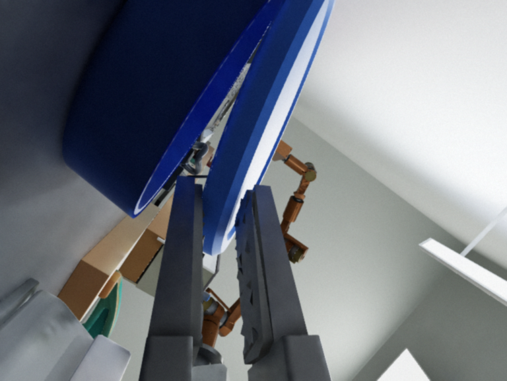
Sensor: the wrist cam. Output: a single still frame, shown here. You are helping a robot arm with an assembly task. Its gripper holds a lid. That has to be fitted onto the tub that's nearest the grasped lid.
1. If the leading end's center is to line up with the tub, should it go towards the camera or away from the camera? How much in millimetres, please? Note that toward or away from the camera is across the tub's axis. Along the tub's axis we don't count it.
Unclear from this view: somewhere between 5 mm towards and 15 mm away. I'd look again from closer, or from another side.
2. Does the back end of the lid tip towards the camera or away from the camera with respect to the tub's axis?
towards
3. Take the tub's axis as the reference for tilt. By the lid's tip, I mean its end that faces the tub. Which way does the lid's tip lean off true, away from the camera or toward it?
Away
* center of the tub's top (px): (211, 105)
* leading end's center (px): (257, 116)
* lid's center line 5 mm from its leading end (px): (270, 122)
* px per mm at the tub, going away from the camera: 0.2
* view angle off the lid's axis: 82.9 deg
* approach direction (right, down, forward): [-0.81, -0.55, -0.18]
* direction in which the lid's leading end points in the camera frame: [-0.91, -0.41, 0.04]
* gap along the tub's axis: 15 mm
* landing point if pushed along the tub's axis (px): (221, 90)
